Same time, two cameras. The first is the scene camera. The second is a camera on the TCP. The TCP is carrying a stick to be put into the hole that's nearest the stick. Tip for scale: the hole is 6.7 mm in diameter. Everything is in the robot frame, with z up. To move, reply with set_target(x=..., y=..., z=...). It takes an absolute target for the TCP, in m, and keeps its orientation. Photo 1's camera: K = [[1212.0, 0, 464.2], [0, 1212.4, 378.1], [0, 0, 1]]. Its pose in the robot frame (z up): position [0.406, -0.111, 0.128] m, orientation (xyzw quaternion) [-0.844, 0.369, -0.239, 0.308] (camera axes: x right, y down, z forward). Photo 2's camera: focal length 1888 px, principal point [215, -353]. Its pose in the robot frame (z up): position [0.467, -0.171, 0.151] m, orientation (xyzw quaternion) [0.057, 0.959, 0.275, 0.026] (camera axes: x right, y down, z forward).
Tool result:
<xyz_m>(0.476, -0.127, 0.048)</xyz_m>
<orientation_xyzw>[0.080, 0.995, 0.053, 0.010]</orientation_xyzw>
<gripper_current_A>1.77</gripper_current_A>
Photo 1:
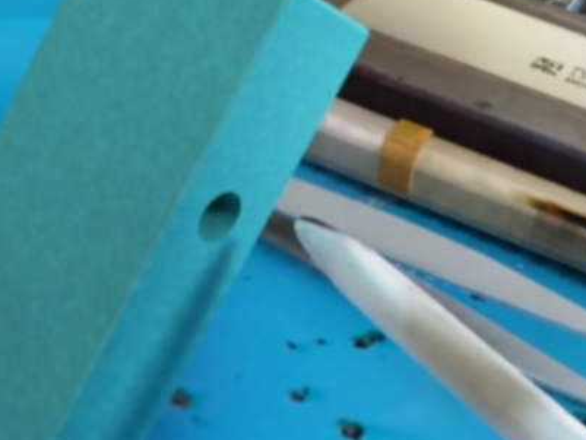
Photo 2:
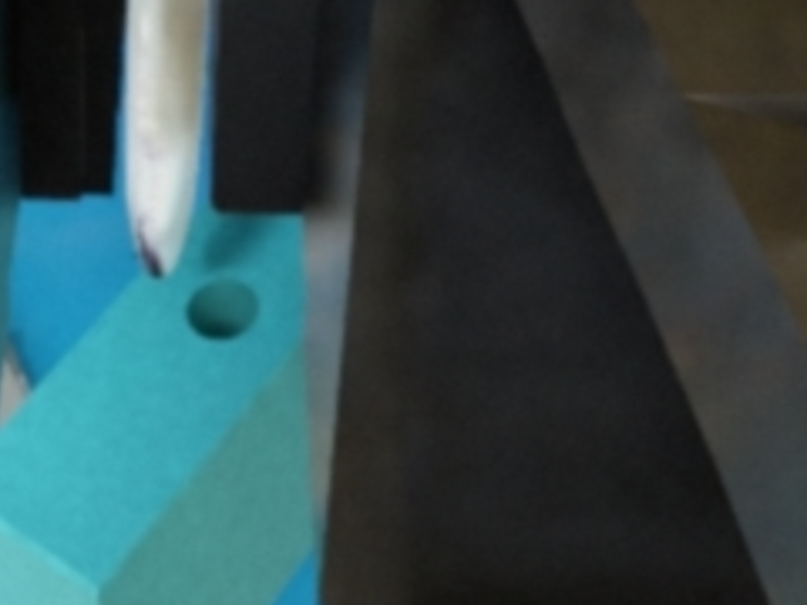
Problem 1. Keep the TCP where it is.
set_target(x=0.476, y=-0.127, z=0.048)
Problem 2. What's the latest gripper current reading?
1.77 A
